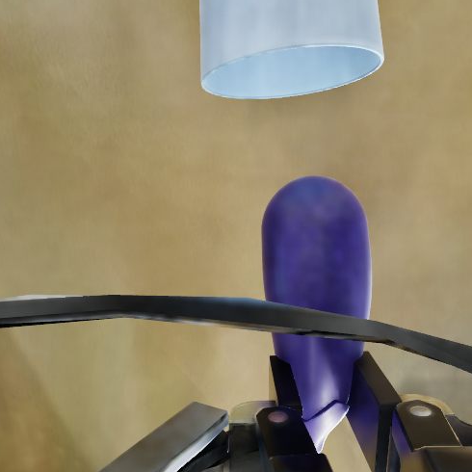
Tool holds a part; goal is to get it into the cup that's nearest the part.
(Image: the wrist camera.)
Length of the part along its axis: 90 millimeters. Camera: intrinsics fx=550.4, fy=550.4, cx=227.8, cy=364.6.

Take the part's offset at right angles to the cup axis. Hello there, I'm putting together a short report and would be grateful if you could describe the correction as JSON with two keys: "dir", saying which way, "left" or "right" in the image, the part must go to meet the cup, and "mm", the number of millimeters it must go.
{"dir": "left", "mm": 3.5}

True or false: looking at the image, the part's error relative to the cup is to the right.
True

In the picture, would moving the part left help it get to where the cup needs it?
Yes

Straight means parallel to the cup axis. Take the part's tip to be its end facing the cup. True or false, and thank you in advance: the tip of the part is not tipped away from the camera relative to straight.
True

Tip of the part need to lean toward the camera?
No

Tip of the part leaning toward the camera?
Yes
